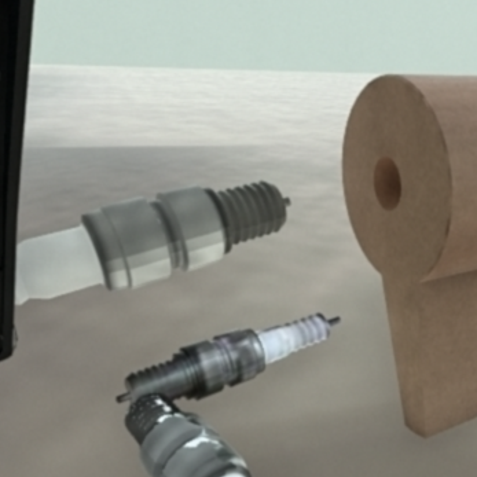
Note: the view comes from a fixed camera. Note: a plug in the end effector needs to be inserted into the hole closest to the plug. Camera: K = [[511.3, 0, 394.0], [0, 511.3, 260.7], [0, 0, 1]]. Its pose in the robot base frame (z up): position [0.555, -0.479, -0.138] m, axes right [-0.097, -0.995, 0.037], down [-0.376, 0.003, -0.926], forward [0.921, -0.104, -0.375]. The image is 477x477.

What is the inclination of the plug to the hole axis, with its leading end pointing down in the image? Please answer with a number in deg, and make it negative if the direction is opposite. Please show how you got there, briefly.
Leading end at [290, 200]
50 mm back along its center line: [69, 260]
If it were straight, that would be at [59, 227]
The difference has a component of 33.6 px down in the image
At about 4.98 px/mm, that's 33.6 / 4.98 = 6.7 mm
Its back end leans asin(6.7 / 50) = 8° that way, so its leading end points up in the image
Answer: -8
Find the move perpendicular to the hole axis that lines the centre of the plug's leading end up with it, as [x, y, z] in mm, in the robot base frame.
[0.6, 0.3, 1.5]
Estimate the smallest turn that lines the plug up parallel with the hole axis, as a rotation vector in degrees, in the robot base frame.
[5, 3, -8]
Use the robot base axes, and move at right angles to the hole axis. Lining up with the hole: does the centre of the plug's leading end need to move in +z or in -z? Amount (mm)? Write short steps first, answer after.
Move down in the image ≈ -1.6 mm, along [-0.25, -0.12, -0.96]
Move away from the camera ≈ 0.3 mm, along [0.86, 0.42, -0.28]
z: -1.6 × -0.96 + 0.3 × -0.28 = 1.5 mm
Answer: +z, 1.5 mm
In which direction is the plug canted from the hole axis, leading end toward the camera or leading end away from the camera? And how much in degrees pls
away, 6°
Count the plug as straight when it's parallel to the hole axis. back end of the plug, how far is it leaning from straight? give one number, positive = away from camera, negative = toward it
-6°
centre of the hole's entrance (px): [386, 184]
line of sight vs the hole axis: 60°
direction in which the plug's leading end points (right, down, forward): [0.77, -0.31, 0.57]
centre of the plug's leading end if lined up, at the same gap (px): [289, 194]
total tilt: 10°
